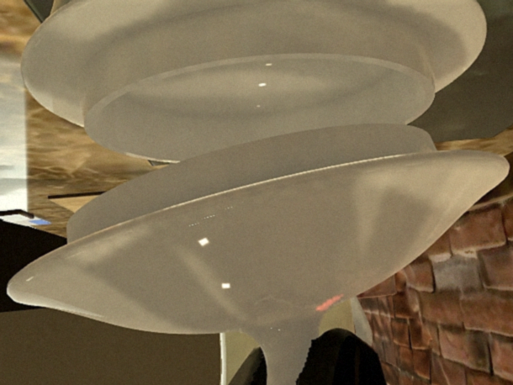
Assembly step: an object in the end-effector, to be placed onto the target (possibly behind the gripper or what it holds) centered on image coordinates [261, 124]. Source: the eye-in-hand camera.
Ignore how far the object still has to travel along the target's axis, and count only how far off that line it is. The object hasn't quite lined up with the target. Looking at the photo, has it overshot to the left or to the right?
It has overshot to the left.

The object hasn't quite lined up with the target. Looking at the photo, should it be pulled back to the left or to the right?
It should be pulled back to the right.

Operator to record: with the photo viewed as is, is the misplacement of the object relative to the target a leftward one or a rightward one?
Leftward

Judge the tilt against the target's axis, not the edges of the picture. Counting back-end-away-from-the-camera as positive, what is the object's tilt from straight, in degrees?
-2.4 degrees

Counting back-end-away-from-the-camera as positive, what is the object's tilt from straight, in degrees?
-2.4 degrees

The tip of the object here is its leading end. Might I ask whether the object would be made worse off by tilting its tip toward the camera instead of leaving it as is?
No

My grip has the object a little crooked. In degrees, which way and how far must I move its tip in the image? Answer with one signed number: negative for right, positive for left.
-8.4°

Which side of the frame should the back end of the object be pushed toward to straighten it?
Left

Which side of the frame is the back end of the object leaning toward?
Right

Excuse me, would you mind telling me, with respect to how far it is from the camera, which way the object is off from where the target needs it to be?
Too near the camera

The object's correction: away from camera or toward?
Away from the camera.
